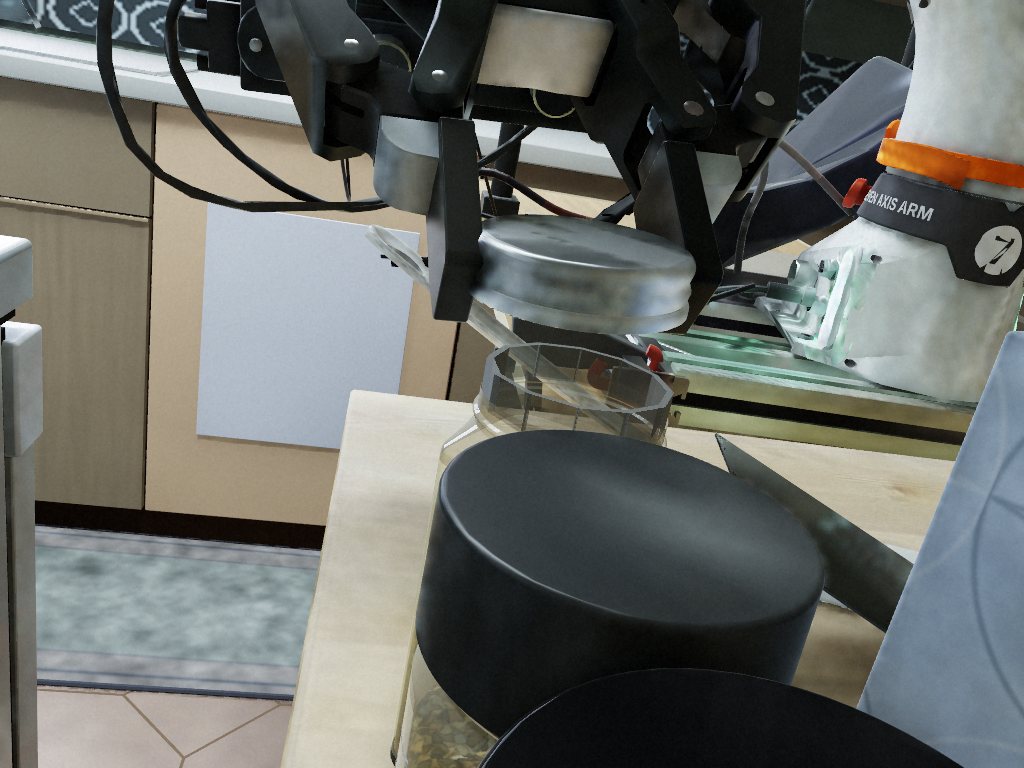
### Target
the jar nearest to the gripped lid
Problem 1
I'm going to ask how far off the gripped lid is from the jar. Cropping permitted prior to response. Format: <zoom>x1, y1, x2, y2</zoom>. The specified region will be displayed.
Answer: <zoom>420, 160, 820, 560</zoom>
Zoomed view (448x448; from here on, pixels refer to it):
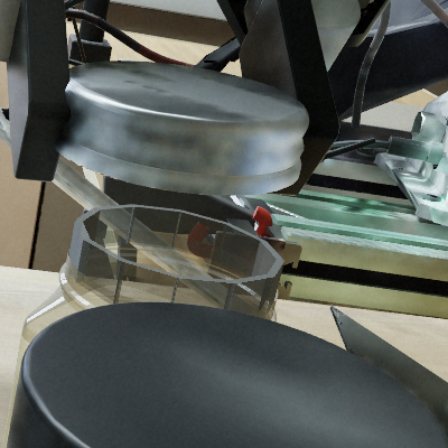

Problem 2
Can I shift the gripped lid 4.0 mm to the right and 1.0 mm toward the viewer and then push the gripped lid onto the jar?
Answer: No. Swing the gripped lid's upper end 2 degrees to the right and 3 degrees away from the viewer, pivoting on its bottom. Then make that move, and guide it straight on.

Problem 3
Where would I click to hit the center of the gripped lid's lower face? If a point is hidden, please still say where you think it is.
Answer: (174, 152)

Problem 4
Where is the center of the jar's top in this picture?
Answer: (178, 240)

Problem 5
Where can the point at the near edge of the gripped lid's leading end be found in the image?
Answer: (164, 191)

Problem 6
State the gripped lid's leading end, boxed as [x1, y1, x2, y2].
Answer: [49, 117, 299, 196]

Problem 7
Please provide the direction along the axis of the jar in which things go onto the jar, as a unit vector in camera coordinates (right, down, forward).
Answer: [-0.17, 0.93, 0.34]

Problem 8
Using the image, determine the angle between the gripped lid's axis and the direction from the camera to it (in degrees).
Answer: 74

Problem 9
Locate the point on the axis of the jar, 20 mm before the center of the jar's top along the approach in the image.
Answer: (201, 133)

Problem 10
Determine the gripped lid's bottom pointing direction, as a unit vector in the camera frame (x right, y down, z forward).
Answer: [-0.12, 0.92, 0.38]

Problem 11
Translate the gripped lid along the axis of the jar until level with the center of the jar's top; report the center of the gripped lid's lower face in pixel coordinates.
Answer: (157, 233)

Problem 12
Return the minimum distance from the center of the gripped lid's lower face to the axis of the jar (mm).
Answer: 4.1
